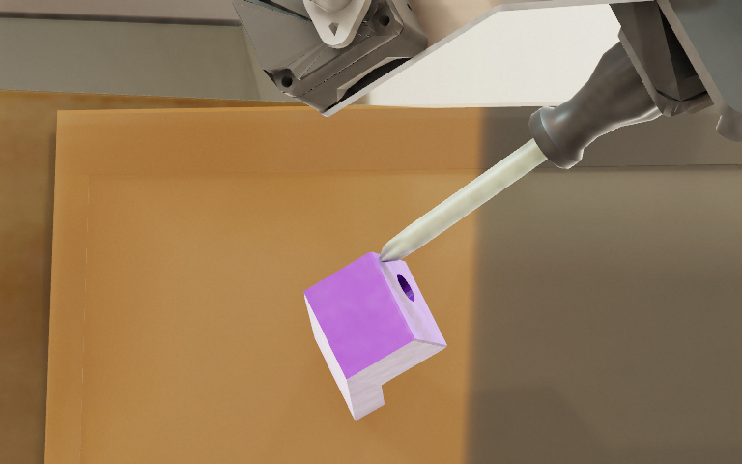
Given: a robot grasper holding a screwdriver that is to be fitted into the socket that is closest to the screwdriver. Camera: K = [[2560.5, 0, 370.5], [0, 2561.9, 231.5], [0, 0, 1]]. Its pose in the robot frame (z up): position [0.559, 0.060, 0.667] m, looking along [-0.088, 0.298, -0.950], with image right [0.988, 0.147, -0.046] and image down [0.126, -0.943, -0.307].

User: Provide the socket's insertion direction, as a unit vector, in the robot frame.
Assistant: [-0.78, -0.51, -0.36]
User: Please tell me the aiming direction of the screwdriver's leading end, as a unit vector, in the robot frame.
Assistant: [-0.70, -0.48, -0.53]
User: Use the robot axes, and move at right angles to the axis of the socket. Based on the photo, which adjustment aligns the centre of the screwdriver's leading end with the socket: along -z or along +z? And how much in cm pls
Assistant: 0.92 cm -z
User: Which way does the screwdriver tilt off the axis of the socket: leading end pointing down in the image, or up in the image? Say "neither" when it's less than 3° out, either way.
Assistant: Down
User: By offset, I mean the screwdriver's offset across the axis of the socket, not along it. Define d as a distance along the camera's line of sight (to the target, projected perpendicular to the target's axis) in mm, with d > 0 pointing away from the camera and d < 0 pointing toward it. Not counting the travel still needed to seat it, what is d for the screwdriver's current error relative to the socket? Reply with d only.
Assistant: -7.6
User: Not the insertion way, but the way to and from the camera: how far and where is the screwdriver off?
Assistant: 7.6 mm too close to the camera
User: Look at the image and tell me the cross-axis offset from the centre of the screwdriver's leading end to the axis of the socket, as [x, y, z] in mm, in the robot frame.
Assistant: [6.4, -3.2, -9.2]
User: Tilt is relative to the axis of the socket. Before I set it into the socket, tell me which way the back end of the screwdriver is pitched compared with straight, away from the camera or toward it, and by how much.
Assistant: Toward the camera by 10°
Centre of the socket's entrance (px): [405, 287]
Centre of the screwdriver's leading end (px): [381, 260]
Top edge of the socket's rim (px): [397, 273]
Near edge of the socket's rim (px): [402, 289]
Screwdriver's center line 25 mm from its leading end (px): [459, 204]
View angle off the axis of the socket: 75°
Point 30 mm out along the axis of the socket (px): [509, 226]
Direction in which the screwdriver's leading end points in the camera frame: [-0.74, 0.52, 0.42]
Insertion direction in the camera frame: [-0.83, 0.50, 0.26]
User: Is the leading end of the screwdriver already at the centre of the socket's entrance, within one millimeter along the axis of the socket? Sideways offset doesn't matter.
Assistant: Yes
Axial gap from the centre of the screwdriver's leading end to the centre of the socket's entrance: 0.02 cm
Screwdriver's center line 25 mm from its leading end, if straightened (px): [468, 208]
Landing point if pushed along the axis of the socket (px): [380, 260]
